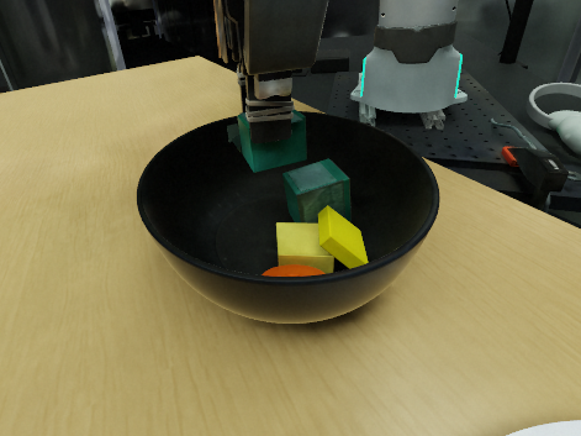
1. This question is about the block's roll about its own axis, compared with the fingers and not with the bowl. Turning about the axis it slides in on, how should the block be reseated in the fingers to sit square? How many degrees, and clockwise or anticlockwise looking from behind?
7 degrees clockwise

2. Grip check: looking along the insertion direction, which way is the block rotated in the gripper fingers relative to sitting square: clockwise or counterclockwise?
Counterclockwise

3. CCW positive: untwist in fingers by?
-7°
